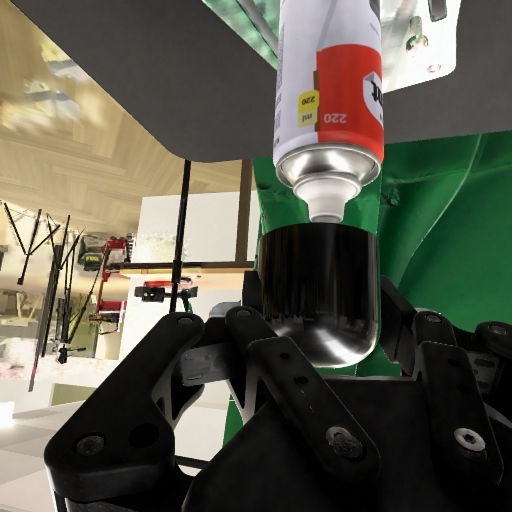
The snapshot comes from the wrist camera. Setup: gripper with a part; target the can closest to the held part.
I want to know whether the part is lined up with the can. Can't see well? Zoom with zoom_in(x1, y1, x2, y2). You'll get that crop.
zoom_in(200, 180, 430, 410)
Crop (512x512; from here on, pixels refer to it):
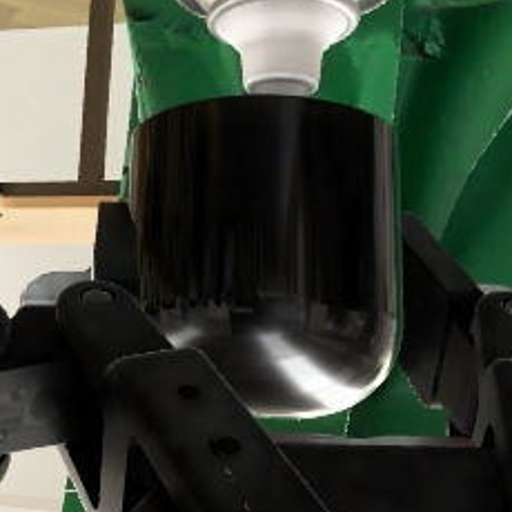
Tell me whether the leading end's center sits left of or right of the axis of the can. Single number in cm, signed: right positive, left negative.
-0.4
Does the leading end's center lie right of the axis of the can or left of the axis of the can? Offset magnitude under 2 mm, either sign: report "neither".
Left
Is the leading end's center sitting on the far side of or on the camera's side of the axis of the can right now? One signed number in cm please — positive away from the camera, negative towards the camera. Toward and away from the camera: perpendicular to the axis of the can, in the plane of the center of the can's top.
-0.4
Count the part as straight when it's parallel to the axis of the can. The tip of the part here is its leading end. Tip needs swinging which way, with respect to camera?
Toward the camera.
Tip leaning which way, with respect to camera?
Away from the camera.
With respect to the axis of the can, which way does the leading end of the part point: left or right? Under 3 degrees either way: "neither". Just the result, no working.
neither
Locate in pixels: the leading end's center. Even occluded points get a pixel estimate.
[261, 146]
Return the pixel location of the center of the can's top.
[280, 90]
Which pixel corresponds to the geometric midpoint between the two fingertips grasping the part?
[247, 241]
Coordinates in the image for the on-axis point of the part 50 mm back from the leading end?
[258, 399]
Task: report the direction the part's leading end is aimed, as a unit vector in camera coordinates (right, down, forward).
[0.06, -0.95, 0.31]
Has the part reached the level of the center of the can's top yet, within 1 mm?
No
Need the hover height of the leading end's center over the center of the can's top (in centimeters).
1.3 cm
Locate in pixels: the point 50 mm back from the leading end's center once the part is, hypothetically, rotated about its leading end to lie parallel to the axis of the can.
[257, 399]
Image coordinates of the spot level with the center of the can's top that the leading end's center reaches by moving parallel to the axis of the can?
[262, 84]
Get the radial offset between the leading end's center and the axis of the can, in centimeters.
0.5 cm
